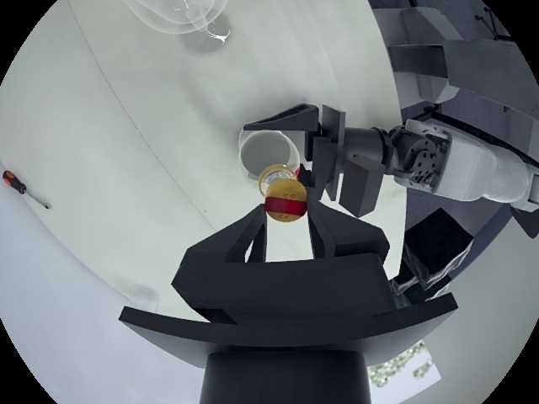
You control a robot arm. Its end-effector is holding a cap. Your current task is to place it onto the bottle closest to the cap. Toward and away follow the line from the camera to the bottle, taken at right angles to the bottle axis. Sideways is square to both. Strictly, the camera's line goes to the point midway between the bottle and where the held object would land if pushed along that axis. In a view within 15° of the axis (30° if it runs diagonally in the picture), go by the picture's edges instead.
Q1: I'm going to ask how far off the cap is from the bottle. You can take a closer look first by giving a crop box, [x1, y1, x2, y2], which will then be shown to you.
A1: [220, 150, 320, 250]
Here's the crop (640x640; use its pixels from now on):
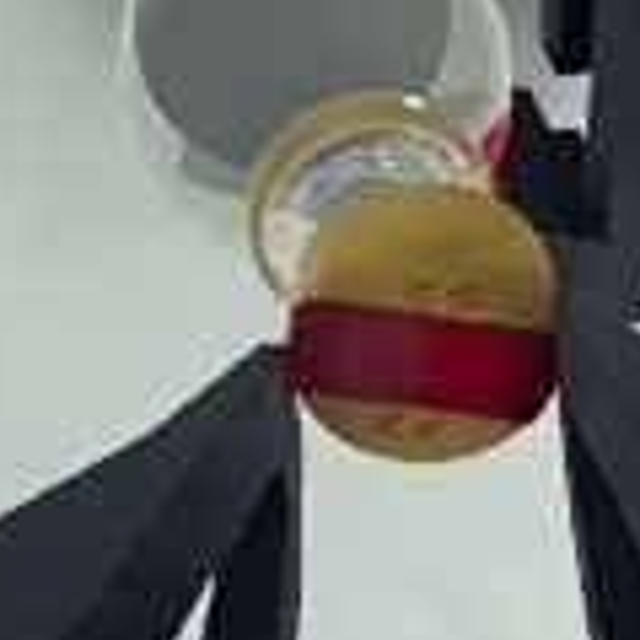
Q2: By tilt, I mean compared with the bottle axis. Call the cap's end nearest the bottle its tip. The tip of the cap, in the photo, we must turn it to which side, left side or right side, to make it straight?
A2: left
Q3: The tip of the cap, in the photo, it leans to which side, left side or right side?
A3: right
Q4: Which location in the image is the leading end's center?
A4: (423, 297)
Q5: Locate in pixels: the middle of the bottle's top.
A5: (395, 278)
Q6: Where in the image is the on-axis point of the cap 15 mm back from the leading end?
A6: (424, 375)
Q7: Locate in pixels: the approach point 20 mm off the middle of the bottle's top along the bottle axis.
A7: (435, 376)
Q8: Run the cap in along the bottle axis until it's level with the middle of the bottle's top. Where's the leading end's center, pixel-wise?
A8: (412, 272)
